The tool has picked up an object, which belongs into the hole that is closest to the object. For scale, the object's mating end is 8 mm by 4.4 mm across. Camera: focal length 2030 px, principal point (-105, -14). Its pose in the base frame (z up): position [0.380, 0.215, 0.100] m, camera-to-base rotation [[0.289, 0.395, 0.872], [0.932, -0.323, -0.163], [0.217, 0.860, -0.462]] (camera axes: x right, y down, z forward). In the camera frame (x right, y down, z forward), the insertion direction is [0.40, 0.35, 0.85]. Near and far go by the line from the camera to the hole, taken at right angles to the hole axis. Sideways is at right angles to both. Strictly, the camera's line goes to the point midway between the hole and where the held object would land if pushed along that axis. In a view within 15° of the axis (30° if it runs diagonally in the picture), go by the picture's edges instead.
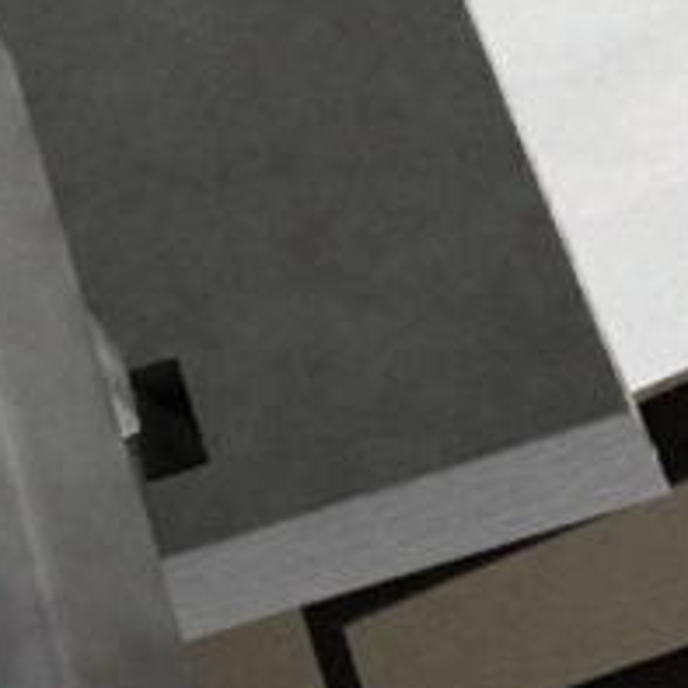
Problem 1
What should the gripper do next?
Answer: Tilt the object's tail end 3° toward the bottom of the picture and 3° to the near side, pivoting on its leading end. Then push it straight in.
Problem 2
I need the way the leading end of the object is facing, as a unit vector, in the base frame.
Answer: [0.99, 0.11, 0.08]
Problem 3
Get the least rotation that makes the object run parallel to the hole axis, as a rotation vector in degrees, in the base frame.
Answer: [-1, 4, 0]
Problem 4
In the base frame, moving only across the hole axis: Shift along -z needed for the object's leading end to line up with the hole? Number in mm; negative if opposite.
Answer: 0
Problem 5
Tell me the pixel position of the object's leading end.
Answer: (114, 396)
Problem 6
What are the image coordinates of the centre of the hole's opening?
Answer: (161, 419)
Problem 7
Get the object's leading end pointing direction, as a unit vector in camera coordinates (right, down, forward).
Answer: [0.41, 0.42, 0.81]
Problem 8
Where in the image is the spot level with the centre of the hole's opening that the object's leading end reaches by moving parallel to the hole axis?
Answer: (160, 424)
